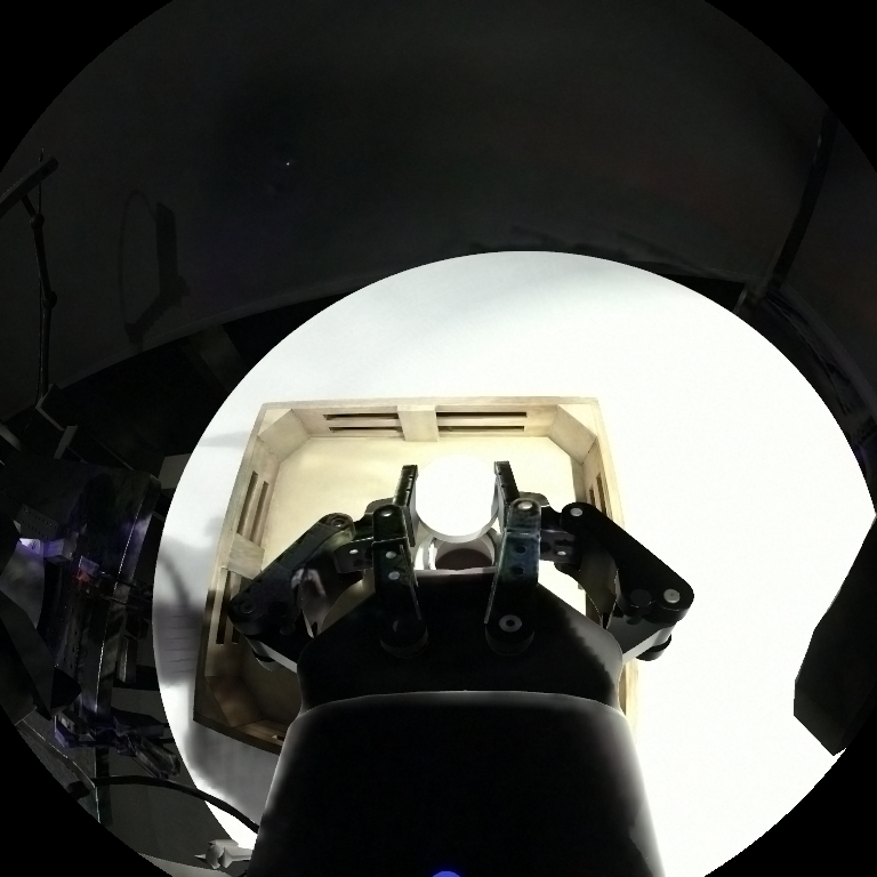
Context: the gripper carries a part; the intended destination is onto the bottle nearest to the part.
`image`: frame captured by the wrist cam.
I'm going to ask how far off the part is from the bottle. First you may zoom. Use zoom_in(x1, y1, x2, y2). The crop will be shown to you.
zoom_in(340, 370, 590, 620)
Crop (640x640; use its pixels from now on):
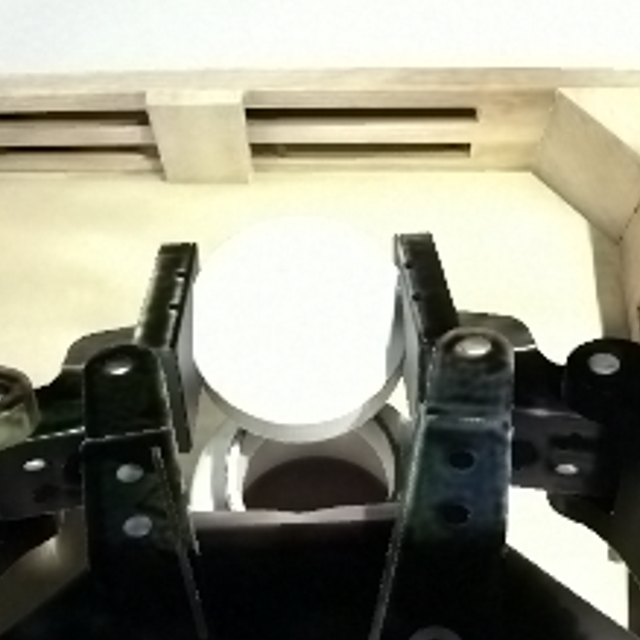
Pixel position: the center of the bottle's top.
(314, 470)
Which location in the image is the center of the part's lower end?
(300, 337)
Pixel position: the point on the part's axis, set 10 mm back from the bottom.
(298, 317)
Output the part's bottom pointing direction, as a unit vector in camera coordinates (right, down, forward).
[0.08, 0.52, 0.85]
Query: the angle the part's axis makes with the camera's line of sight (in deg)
21°
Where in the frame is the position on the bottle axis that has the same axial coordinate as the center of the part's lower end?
(312, 445)
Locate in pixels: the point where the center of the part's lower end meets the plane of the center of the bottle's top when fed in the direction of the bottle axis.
(303, 373)
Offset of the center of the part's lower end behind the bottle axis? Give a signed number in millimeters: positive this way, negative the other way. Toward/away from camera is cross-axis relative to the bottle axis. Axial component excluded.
20.8
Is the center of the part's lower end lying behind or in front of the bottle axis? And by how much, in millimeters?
behind, 20.8 mm
